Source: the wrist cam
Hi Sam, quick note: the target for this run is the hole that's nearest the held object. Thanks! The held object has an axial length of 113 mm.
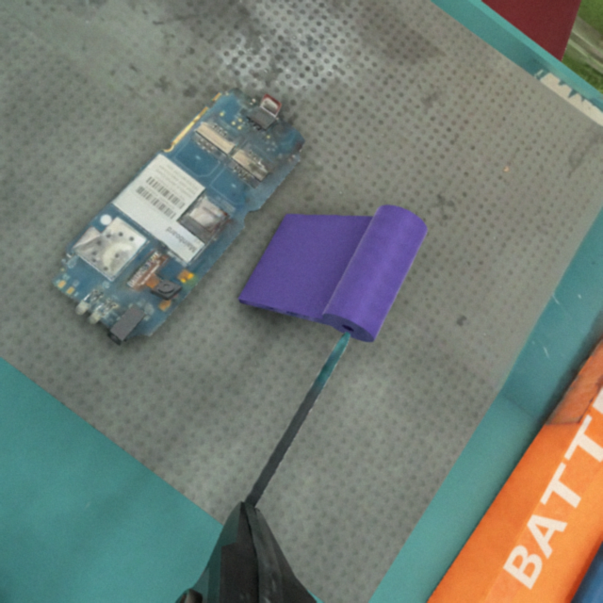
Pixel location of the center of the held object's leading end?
(347, 333)

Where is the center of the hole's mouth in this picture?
(348, 328)

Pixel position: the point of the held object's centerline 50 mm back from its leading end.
(268, 471)

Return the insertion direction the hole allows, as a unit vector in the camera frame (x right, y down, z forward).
[0.46, -0.85, 0.26]

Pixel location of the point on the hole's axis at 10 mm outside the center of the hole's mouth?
(334, 354)

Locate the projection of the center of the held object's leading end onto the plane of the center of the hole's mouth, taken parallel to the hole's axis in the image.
(351, 326)

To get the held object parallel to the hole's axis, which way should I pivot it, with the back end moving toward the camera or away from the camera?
away

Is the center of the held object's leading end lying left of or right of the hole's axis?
right

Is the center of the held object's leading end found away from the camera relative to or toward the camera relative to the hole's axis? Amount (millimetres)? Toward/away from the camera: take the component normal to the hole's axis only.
toward, 3.8 mm

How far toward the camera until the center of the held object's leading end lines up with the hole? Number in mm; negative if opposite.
-3.8

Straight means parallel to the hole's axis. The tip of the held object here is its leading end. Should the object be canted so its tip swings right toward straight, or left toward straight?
Left

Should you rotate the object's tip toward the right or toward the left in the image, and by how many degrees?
Toward the left, 3°
